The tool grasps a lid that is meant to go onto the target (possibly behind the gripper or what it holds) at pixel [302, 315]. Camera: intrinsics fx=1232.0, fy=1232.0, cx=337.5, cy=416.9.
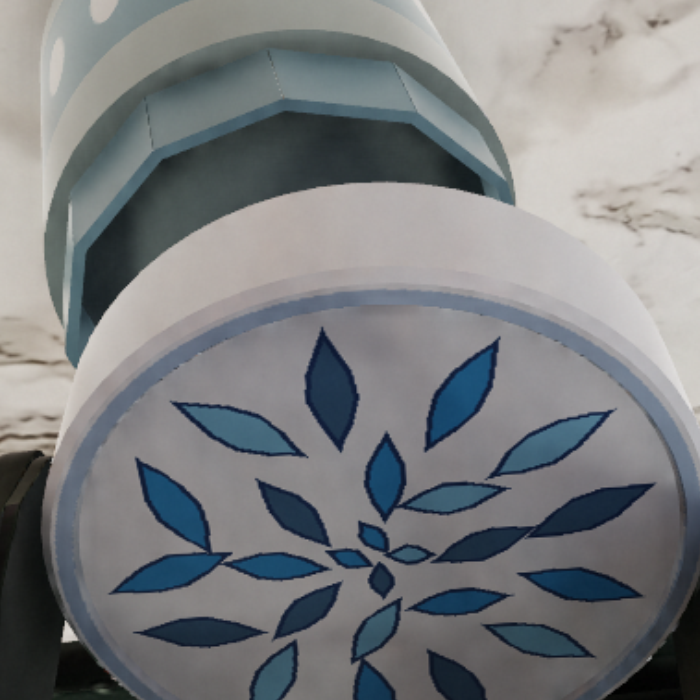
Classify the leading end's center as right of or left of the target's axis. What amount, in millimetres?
right, 3.0 mm

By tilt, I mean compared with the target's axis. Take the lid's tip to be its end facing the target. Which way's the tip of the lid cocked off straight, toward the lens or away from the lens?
Away

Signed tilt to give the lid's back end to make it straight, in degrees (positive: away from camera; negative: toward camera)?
+7°

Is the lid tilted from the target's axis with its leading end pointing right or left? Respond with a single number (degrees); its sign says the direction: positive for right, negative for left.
8

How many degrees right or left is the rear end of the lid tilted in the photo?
8° left.

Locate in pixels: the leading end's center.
(372, 459)

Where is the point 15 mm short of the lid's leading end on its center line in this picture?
(379, 557)

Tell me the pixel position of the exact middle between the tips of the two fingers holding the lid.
(378, 438)

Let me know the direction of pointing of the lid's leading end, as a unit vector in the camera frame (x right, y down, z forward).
[-0.02, -0.60, 0.80]

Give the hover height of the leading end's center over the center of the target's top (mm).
26.4 mm

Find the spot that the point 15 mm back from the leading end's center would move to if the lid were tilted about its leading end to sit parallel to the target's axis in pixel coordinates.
(405, 564)

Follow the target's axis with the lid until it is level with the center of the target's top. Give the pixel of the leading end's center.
(327, 311)
